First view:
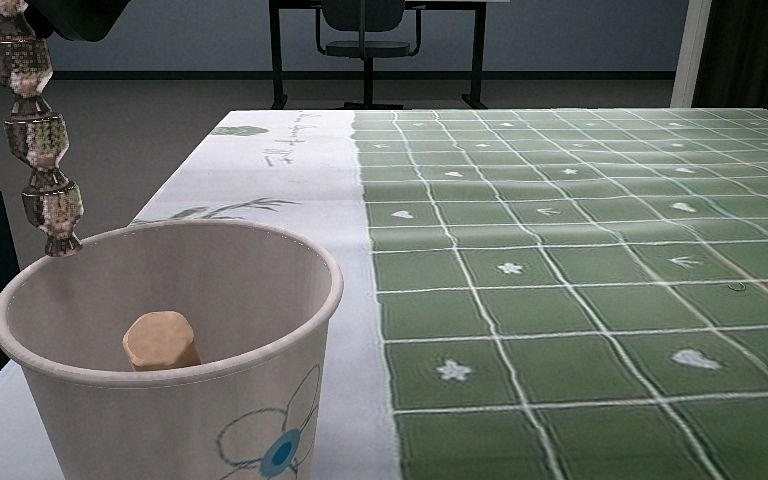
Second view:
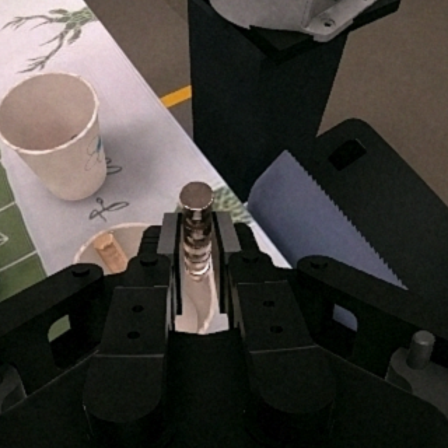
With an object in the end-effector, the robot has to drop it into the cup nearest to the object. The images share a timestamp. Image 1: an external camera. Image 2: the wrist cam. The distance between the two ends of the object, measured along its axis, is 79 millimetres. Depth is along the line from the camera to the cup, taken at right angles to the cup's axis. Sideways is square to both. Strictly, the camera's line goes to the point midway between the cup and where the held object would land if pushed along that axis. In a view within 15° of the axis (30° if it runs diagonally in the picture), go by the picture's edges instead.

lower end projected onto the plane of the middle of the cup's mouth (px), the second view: (197, 276)
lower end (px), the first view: (64, 251)
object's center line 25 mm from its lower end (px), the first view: (39, 146)
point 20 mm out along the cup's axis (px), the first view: (171, 191)
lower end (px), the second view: (197, 275)
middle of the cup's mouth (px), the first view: (182, 276)
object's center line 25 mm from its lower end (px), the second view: (197, 256)

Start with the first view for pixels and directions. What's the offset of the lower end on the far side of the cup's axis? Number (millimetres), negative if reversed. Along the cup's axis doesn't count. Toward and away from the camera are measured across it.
19.5

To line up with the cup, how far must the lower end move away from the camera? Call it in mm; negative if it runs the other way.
-19.5
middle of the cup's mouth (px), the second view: (137, 289)
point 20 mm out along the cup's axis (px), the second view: (131, 277)
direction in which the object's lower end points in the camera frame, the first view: [0.02, 0.92, 0.39]

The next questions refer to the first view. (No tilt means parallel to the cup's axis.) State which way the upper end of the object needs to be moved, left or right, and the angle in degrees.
Right, 2 degrees

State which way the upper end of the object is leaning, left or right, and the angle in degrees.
Left, 2 degrees
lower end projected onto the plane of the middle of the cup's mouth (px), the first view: (66, 261)

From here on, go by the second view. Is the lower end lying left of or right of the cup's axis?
right

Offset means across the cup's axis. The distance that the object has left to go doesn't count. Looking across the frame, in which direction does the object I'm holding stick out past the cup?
To the right.

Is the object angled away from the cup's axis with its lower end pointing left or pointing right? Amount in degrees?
left, 1 deg

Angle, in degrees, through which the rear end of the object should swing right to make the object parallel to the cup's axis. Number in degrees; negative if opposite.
-1
